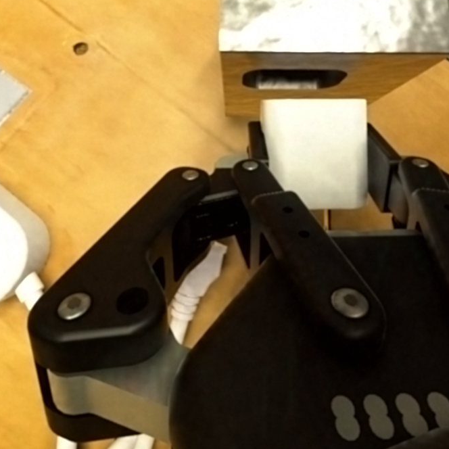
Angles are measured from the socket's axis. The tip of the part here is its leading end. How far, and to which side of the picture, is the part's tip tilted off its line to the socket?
2° to the right
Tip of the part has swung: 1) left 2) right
2
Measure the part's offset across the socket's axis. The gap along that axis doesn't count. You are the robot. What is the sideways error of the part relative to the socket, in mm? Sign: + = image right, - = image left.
+7.3 mm
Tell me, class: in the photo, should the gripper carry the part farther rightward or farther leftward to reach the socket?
It should carry it farther leftward.
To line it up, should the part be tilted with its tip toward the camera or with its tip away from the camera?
Tilt it 13° with its tip away from the camera.
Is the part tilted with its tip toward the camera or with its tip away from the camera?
It's tilted 13° with its tip toward the camera.
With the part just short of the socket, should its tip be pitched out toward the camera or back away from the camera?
Back away from the camera
